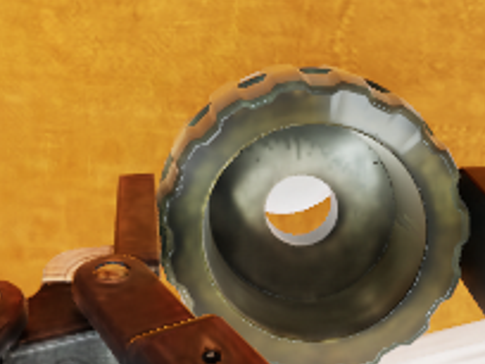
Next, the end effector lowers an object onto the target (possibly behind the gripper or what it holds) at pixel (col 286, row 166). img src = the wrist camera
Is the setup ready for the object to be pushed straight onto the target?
No. Tilt the object's rear end 3 deg left and 10 deg away from the camera, pivoting on its leading end. Shift the object 4 mm towards the camera. Then slide it straight on.
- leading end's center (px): (296, 200)
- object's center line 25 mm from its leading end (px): (310, 228)
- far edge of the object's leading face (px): (331, 328)
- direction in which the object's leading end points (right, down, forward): [0.06, -0.14, 0.99]
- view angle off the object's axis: 14 deg
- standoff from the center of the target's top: 12 mm
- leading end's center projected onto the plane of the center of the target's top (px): (290, 180)
